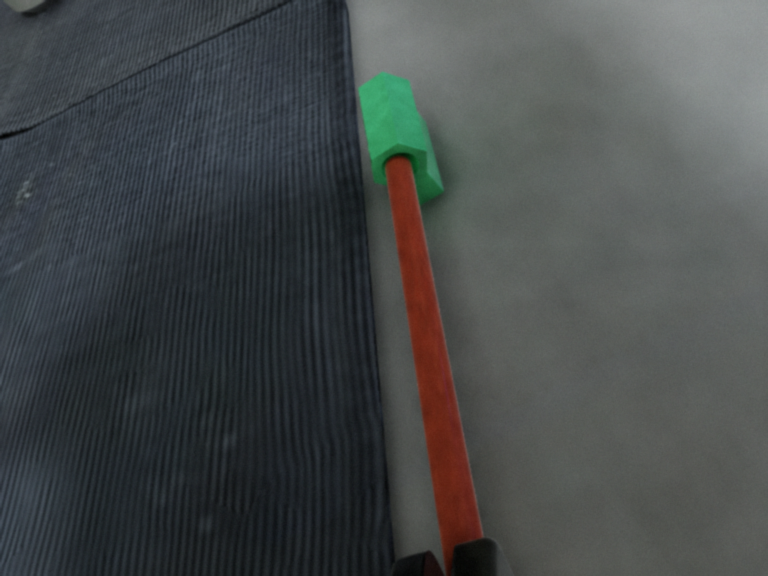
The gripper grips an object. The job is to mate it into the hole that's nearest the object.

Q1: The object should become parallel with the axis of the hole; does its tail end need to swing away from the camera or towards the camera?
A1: away
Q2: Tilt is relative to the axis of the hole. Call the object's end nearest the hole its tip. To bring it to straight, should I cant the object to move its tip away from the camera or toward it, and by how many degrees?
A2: Tip toward the camera, 5°
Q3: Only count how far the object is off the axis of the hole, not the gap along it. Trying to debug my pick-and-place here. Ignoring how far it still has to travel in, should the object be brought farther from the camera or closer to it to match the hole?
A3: Farther
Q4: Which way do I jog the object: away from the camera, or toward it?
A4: away
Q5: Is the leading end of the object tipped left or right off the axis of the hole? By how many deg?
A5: right, 1°
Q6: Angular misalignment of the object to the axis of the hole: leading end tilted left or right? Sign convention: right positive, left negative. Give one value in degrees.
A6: 1
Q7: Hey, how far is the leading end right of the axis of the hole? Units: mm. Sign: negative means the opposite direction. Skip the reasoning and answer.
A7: -1
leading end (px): [397, 165]
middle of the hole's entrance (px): [400, 167]
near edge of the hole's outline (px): [397, 153]
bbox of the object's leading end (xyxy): [384, 154, 411, 176]
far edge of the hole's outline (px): [402, 180]
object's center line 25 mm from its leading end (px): [407, 221]
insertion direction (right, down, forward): [-0.13, -0.80, 0.59]
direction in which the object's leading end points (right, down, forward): [-0.09, -0.75, 0.66]
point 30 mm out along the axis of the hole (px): [416, 241]
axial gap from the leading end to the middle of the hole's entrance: 1 mm
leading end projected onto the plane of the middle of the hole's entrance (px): [397, 163]
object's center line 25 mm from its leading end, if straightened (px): [411, 226]
